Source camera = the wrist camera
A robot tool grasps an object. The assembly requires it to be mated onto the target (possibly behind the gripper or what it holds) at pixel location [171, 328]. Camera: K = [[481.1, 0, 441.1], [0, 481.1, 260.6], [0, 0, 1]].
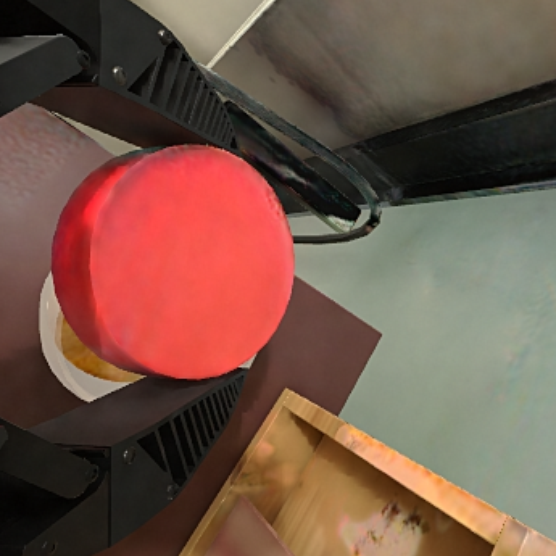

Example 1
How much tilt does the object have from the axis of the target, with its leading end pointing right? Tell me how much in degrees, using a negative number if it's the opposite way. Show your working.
Leading end at (180, 261)
10 mm back along its center line: (202, 261)
If it were straight, that would be at (187, 262)
The difference has a component of 15.0 px right
At about 3.53 px/mm, that's 15.0 / 3.53 = 4.2 mm
Its back end leans asin(4.2 / 10) = 25° that way, so its leading end points left
=> -25
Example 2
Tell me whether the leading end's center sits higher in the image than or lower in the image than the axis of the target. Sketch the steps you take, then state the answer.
Leading end at (180, 261), target at (171, 328)
Gap along the axis ≈ 16.9 mm
Pushed straight on, it lands at (169, 260)
Its miss has a component of 67.7 px toward the top of the picture
Scale that way ≈ 2.85 px/mm
Offset = 67.7 / 2.85 = 23.8 mm
=> Higher
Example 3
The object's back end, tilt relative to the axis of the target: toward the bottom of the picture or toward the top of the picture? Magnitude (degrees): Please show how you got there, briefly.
Leading end at (180, 261)
10 mm back along its center line: (202, 261)
If it were straight, that would be at (187, 262)
The difference has a component of 0.6 px toward the top of the picture
At about 3.22 px/mm, that's 0.6 / 3.22 = 0.2 mm
Its back end leans asin(0.2 / 10) = 1° that way, so its leading end points toward the bottom of the picture
=> Up, 1 degree
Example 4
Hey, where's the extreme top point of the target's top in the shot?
(170, 236)
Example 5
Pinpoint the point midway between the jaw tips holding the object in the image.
(225, 261)
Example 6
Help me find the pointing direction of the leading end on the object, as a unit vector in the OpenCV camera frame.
[-0.91, 0.01, 0.42]
